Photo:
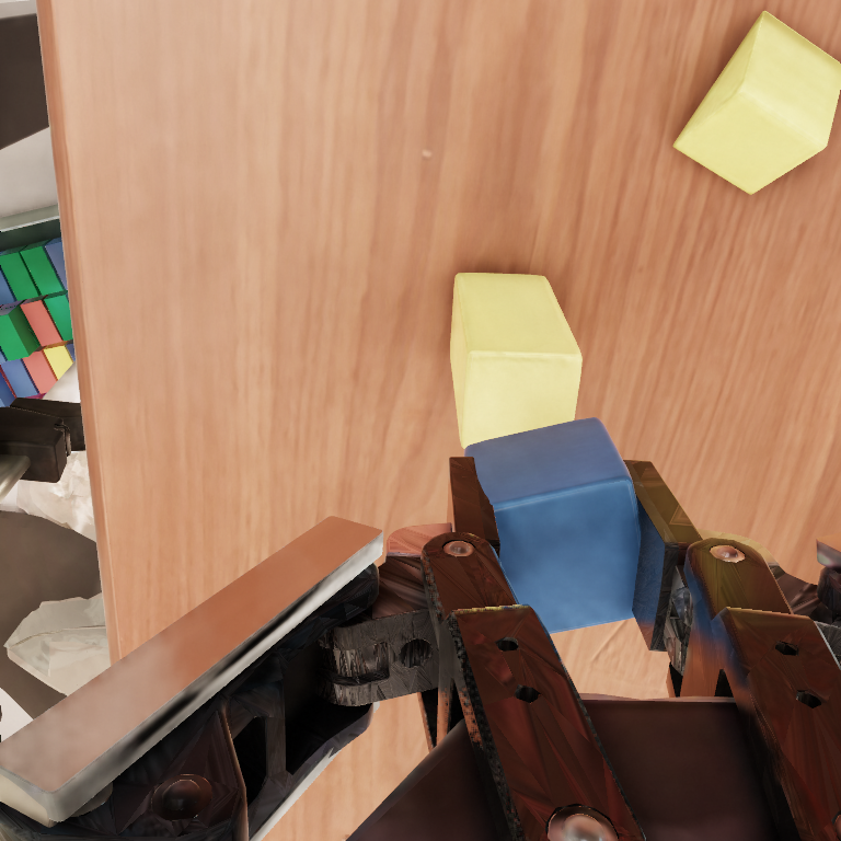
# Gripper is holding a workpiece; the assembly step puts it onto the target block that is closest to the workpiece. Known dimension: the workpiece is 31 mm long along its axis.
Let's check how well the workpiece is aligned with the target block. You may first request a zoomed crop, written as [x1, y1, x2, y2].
[310, 250, 710, 650]
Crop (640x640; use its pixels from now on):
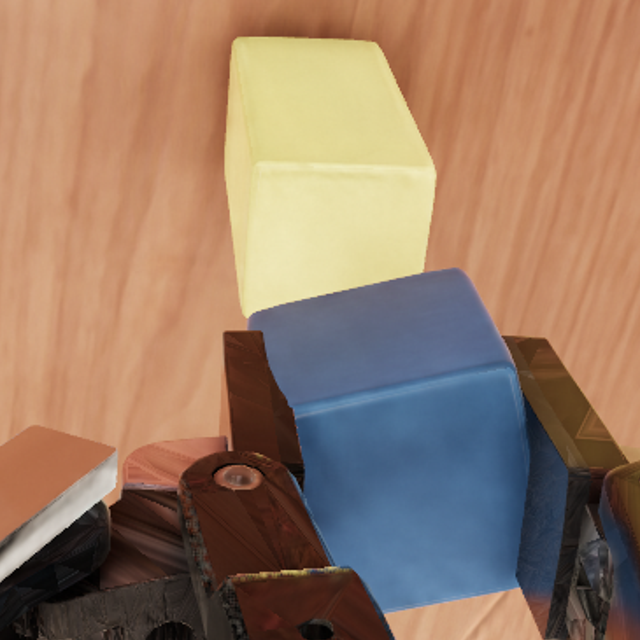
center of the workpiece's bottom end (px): [371, 383]
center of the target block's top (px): [337, 249]
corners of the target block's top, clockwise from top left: [252, 163], [441, 168], [416, 329], [240, 325]
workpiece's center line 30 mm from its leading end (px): [405, 502]
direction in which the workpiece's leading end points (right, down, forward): [0.01, -0.38, 0.93]
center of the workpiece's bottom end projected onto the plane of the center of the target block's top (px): [339, 262]
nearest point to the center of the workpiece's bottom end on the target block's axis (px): [368, 369]
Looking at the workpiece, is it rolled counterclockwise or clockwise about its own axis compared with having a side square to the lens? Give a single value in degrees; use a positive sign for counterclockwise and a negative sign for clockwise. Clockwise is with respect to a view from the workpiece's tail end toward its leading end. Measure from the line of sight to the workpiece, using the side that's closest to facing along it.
-4
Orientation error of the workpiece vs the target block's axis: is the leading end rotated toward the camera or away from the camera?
away
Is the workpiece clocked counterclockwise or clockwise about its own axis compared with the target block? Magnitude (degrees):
counterclockwise, 16°
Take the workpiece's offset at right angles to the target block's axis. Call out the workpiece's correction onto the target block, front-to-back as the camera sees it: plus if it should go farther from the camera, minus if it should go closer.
-2.4 mm
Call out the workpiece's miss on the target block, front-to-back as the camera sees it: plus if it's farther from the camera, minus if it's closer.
+2.4 mm
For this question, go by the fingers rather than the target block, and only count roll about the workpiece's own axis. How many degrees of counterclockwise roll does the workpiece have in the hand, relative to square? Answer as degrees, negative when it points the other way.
15
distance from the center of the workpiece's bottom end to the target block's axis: 2.4 mm
